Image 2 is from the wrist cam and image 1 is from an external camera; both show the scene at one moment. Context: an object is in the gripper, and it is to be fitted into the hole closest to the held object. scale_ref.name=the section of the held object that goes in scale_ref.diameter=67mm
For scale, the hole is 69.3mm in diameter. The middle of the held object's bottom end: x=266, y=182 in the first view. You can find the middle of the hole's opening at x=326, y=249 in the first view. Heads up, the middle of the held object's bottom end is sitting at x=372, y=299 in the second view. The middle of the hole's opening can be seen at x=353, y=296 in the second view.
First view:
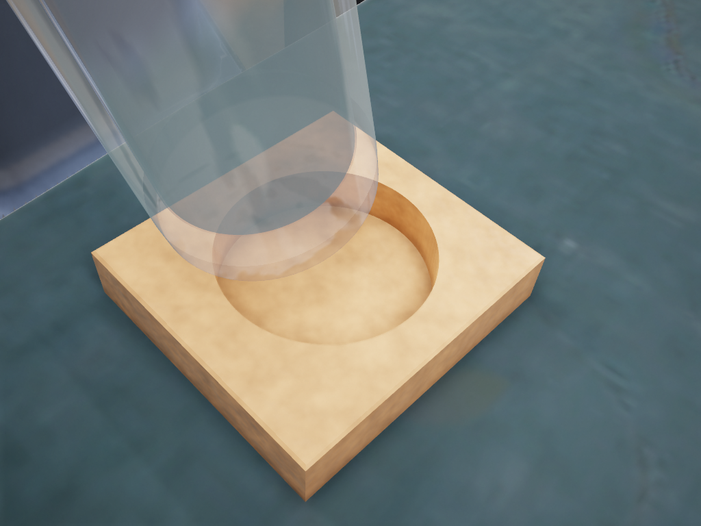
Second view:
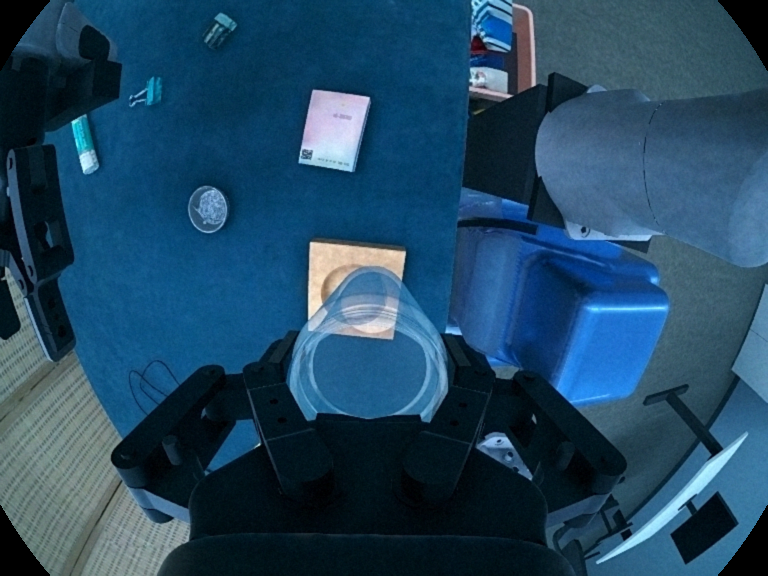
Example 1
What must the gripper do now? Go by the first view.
Tilt the object's rear end 10° to the right and 10° further from the camera, pivoting on its leading end. Shift the object 17.8 mm to the right and 9.9 mm nearer to the camera. Then slide it straight in.

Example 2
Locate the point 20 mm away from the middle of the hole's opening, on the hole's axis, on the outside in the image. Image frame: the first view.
x=328, y=203

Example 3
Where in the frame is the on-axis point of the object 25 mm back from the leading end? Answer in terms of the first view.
x=245, y=127

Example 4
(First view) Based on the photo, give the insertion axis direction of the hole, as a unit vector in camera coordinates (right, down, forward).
[-0.05, 0.64, 0.77]

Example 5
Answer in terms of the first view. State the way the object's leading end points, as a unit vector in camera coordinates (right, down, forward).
[0.12, 0.49, 0.87]

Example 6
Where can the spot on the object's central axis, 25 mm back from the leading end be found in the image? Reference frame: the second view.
x=372, y=304

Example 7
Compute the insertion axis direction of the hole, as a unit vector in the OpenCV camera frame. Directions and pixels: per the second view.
[-0.01, -0.38, 0.92]

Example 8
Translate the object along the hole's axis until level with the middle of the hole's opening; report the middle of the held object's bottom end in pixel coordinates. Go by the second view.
x=372, y=292

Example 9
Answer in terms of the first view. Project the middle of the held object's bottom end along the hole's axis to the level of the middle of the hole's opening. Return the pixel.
x=268, y=225

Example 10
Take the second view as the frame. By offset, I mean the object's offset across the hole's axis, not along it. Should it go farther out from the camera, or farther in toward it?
Farther out from the camera, 7.3 mm.

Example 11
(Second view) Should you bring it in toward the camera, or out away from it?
Out away from it
